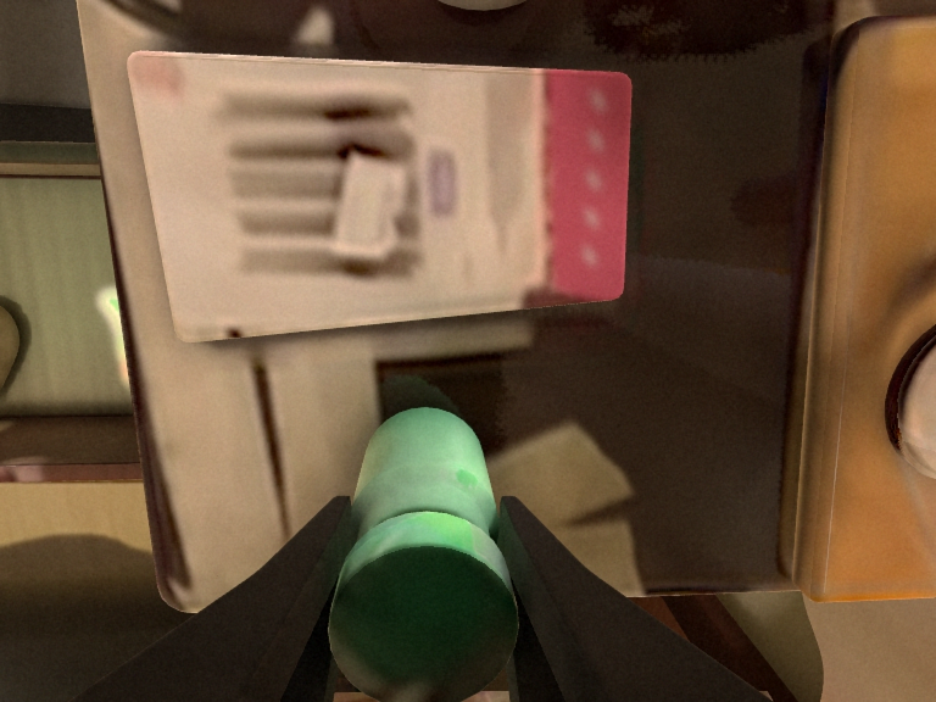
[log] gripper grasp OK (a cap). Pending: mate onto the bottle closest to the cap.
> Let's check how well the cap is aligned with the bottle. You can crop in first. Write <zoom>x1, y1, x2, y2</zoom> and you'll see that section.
<zoom>250, 432, 520, 702</zoom>
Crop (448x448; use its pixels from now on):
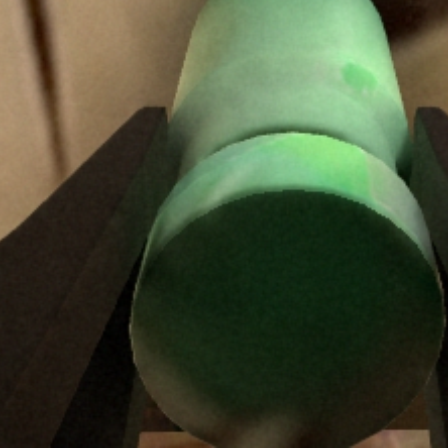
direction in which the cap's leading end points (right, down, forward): [-0.07, -0.22, 0.97]
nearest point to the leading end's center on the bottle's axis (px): (288, 241)
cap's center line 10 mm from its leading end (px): (289, 324)
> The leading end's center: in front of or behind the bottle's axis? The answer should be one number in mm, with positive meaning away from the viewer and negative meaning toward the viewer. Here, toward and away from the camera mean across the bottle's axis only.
+2.1
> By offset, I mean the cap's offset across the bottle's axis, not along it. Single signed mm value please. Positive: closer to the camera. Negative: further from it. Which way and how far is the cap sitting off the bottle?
-2.1
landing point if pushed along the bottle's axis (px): (289, 248)
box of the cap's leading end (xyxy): [147, 130, 429, 379]
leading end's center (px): (289, 259)
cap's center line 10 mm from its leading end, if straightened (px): (289, 325)
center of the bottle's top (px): (288, 230)
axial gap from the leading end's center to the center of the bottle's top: 1.9 mm
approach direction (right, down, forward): [-0.07, -0.22, 0.97]
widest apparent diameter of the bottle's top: 236 px
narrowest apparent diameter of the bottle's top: 206 px
